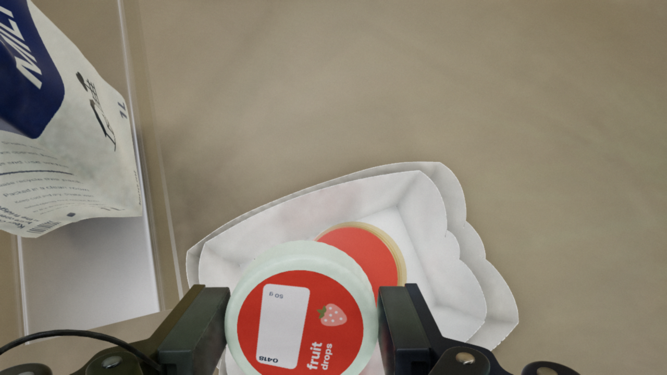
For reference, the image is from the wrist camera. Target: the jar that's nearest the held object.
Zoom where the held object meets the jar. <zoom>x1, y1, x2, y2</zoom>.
<zoom>80, 5, 450, 375</zoom>
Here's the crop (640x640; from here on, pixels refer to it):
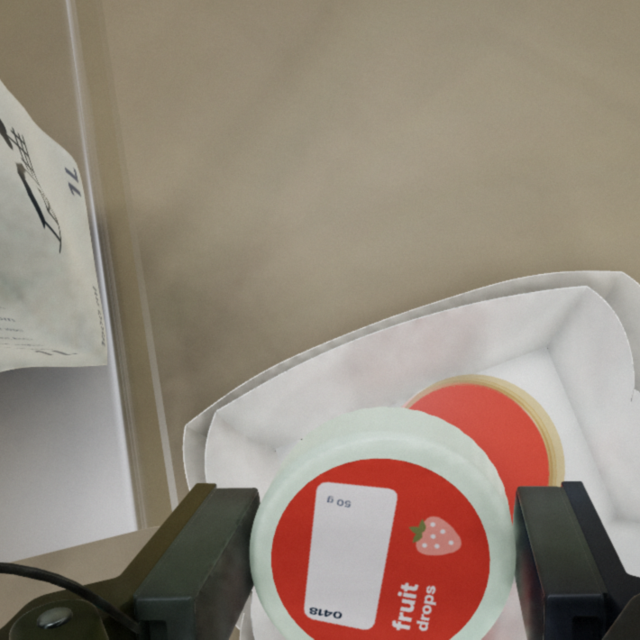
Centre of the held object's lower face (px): (388, 522)
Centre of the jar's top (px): (475, 464)
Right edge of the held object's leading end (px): (509, 527)
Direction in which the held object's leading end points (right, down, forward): [0.00, -0.17, 0.98]
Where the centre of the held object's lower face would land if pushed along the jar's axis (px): (386, 521)

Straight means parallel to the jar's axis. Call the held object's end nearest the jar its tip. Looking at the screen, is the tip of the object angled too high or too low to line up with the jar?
Too high

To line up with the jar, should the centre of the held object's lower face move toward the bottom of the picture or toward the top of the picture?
Up

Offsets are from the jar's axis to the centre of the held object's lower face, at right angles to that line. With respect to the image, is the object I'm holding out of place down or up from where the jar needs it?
down

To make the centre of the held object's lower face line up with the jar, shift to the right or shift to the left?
Right

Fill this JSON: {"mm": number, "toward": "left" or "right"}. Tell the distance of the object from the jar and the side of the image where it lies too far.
{"mm": 22.8, "toward": "left"}

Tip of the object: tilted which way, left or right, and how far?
5° to the right
